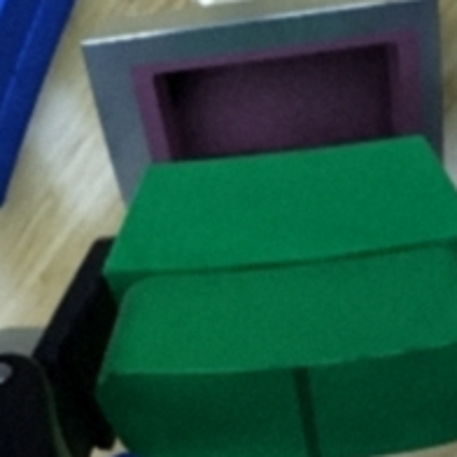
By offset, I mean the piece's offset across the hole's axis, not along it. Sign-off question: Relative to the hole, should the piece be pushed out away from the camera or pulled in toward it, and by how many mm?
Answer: In toward the camera, 13.5 mm

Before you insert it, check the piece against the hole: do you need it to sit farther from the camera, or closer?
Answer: Closer
